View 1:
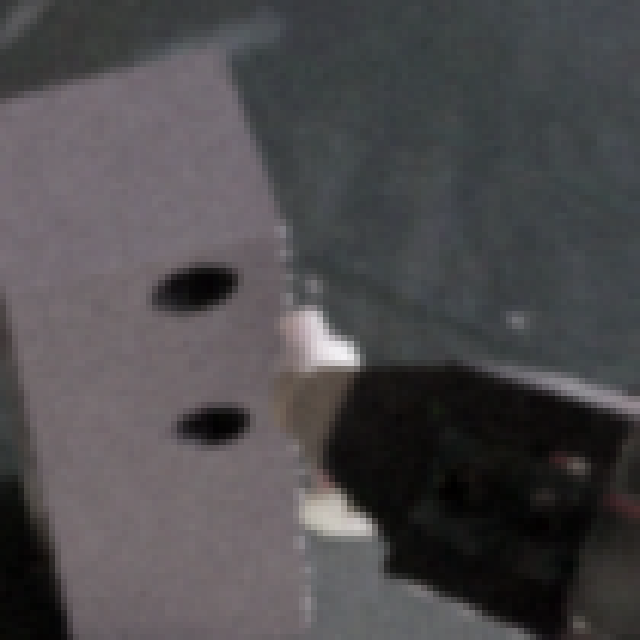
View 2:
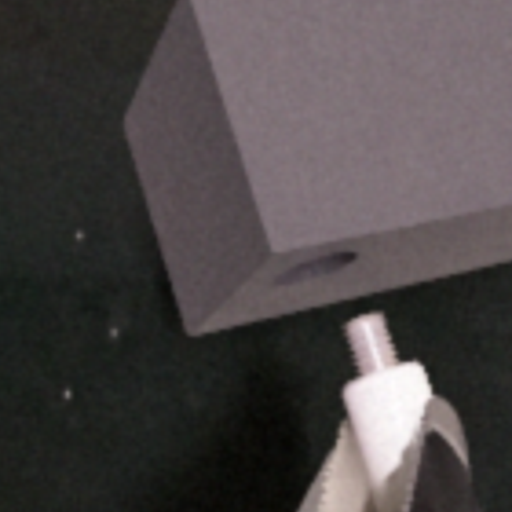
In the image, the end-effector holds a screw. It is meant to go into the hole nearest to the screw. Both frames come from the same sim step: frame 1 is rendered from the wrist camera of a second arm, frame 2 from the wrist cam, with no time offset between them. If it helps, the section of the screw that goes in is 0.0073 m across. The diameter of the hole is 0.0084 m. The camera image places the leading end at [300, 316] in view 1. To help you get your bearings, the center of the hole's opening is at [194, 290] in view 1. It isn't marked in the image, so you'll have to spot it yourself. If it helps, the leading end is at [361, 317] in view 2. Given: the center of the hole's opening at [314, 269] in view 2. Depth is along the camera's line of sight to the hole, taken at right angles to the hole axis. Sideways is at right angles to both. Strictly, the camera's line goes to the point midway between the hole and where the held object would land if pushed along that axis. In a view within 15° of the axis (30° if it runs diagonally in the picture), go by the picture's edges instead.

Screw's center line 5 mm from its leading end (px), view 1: [313, 356]
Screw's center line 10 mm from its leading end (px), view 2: [398, 430]
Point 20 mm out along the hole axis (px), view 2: [382, 476]
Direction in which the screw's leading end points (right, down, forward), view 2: [-0.31, -0.94, 0.14]
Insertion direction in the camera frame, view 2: [-0.31, -0.94, 0.16]
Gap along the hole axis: 6.8 mm
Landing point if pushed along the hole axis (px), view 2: [336, 241]
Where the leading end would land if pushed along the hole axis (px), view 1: [281, 263]
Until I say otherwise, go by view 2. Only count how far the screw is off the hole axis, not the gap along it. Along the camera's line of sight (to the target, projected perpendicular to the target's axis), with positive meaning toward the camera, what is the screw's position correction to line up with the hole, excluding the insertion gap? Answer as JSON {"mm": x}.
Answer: {"mm": -8.0}
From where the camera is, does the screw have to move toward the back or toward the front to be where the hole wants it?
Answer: back
